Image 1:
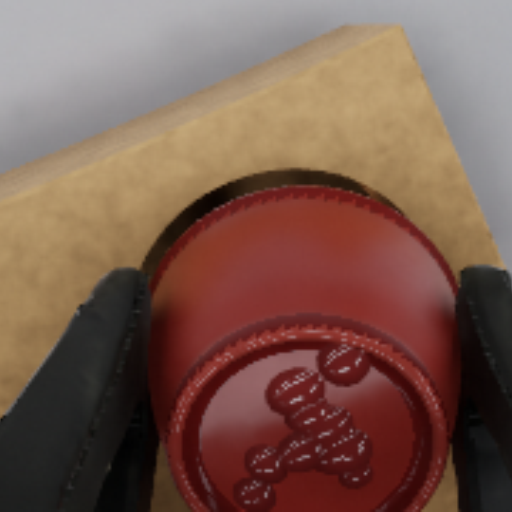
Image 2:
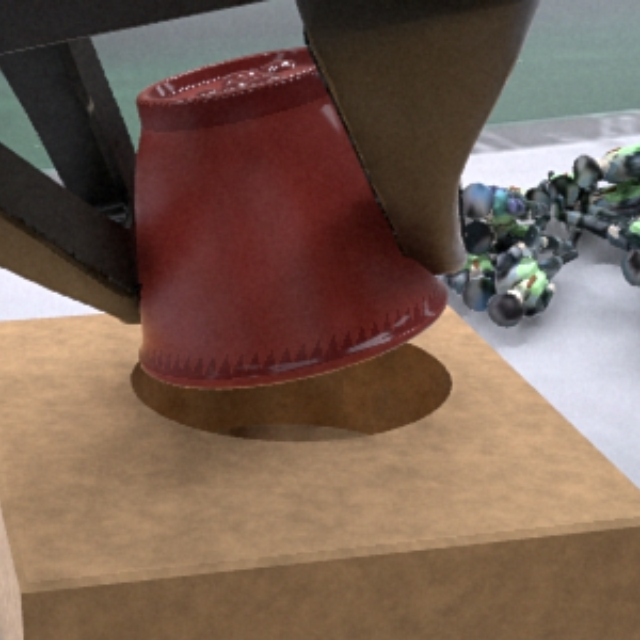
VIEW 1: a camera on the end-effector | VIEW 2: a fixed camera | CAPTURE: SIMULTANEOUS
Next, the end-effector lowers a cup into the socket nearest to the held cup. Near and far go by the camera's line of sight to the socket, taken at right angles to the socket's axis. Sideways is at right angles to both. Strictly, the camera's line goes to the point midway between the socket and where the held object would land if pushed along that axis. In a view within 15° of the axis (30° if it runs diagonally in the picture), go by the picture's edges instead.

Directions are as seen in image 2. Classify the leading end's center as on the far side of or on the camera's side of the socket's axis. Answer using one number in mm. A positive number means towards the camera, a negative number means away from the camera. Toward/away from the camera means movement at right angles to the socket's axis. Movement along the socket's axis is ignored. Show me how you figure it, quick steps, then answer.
Image 2: leading end at (293, 329), socket at (291, 376)
Image 1: leading end at (303, 338), socket at (289, 320)
Let g be the gap along the axis, d the offset away from image 2's camera, and s the offset to the right in image 2
s ≈ 0.2 mm
In image 2 it looks 5.8 mm out along the axis: 0.93 g + 0.37 d = 5.8
In image 1 it looks 2.7 mm out along the axis: 0.38 g - 0.84 d + 0.38 s = 2.7
Solving: g = 6.3 mm, d = -0.3 mm
So: 0.3
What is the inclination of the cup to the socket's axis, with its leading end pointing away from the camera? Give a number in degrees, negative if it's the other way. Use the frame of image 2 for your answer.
-2
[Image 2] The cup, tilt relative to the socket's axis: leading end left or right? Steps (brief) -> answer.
Leading end at (293, 329)
30 mm back along its center line: (241, 88)
If it were straight, that would be at (298, 84)
The difference has a component of 56.8 px left
At about 8.62 px/mm, that's 56.8 / 8.62 = 6.6 mm
Its rear end leans asin(6.6 / 30) = 13° that way, so its leading end points right
So: right
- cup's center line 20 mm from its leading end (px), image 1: (305, 401)
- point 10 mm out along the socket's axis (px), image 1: (308, 346)
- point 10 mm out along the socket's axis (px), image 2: (292, 300)
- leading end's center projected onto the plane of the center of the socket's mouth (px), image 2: (292, 377)
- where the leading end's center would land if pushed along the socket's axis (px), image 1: (291, 322)
